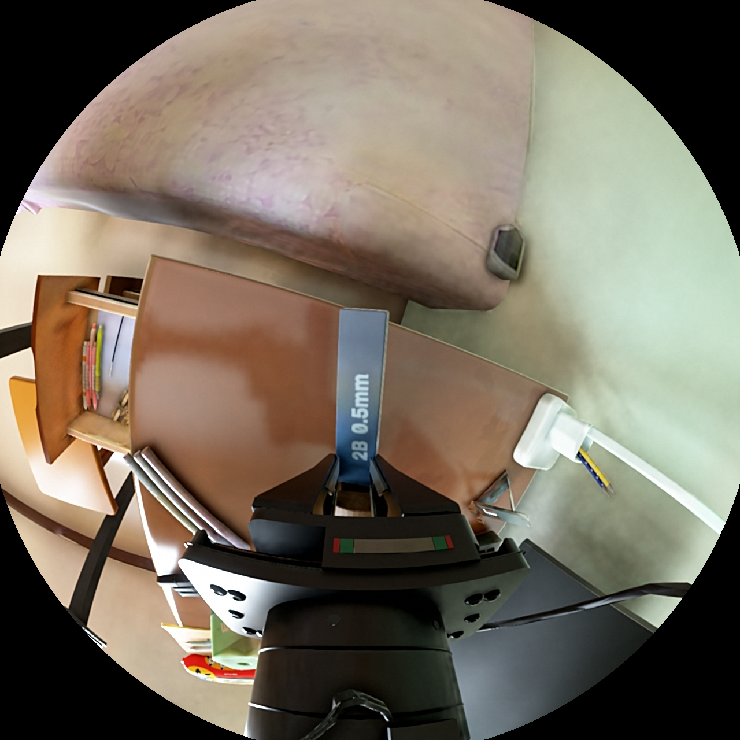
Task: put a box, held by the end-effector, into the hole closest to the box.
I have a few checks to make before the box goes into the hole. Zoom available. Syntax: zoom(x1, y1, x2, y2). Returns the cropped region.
zoom(290, 340, 470, 520)
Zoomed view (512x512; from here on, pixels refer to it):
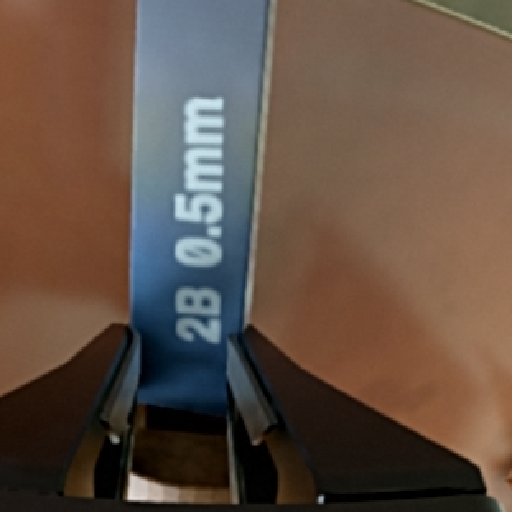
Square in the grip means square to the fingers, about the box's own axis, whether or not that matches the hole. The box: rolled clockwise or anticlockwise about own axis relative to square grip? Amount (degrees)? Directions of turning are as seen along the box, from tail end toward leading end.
clockwise, 12 degrees
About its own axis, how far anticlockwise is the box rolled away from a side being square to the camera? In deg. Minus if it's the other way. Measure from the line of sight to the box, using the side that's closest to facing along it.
-10
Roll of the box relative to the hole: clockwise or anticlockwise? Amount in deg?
clockwise, 8 degrees
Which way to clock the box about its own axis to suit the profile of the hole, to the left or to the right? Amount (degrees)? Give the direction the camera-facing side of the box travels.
right, 8 degrees
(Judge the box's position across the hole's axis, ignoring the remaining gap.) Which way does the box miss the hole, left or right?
left
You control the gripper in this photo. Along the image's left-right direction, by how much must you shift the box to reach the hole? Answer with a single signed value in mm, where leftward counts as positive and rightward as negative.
-1.9 mm
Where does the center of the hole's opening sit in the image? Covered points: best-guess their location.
[195, 411]
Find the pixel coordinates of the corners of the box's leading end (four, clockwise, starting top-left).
[145, 366], [243, 381], [234, 420], [129, 402]
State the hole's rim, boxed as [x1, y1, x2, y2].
[138, 387, 248, 436]
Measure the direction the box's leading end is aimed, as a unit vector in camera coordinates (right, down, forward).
[-0.06, 0.96, 0.27]
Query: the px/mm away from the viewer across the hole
2.8
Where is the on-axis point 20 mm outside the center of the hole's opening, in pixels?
[200, 339]
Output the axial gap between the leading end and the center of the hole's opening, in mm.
5.0 mm
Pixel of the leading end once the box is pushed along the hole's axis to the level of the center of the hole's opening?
[186, 409]
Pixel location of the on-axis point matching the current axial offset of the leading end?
[196, 394]
